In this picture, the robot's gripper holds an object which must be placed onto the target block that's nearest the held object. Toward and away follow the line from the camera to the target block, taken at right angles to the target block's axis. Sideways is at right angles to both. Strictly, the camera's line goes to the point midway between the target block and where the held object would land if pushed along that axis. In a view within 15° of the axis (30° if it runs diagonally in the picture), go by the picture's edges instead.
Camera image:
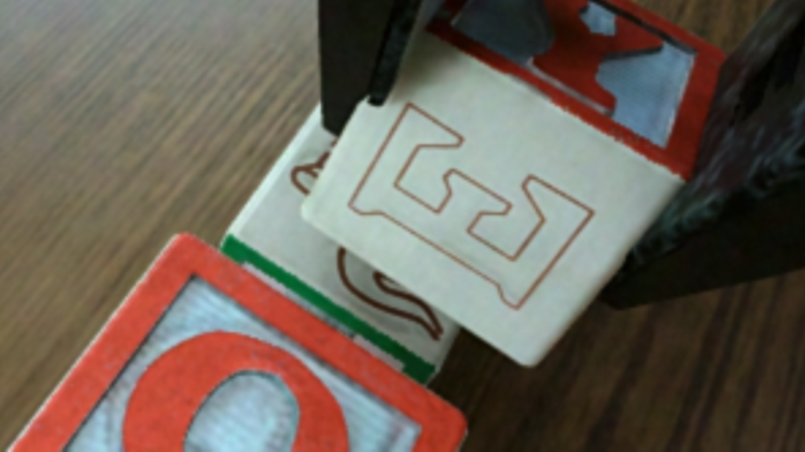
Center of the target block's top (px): [383, 212]
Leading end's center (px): [449, 224]
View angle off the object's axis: 53°
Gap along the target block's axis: 5 mm
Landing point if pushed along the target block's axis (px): [436, 242]
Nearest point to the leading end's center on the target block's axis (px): [394, 193]
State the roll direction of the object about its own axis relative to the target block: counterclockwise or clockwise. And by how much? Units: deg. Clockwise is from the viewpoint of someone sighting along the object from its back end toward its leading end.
Clockwise, 1°
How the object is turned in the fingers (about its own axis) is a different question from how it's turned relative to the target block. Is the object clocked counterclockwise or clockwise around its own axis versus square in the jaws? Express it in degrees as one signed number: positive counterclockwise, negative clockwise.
-1
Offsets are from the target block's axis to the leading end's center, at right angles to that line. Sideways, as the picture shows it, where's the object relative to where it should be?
Too far right
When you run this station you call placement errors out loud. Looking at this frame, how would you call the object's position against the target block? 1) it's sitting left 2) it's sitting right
2
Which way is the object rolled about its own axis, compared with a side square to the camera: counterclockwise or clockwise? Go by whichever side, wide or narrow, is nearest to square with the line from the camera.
Counterclockwise
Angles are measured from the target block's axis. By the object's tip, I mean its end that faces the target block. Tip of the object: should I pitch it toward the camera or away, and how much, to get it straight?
Away, 16°
